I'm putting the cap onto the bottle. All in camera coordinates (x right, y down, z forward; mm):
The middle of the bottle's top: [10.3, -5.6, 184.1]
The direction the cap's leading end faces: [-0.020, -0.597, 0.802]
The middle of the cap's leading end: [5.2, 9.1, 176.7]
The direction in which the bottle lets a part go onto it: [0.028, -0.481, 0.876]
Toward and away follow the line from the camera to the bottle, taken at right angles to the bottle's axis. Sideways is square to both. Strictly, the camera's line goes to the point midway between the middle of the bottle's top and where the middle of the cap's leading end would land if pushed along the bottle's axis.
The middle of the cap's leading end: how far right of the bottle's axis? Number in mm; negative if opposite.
-5.1
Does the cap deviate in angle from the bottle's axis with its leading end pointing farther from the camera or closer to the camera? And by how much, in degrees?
closer, 8.0°
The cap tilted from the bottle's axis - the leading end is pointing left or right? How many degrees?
left, 2.5°
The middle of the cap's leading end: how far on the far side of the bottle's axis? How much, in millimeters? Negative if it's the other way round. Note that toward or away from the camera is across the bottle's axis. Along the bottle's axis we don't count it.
9.1
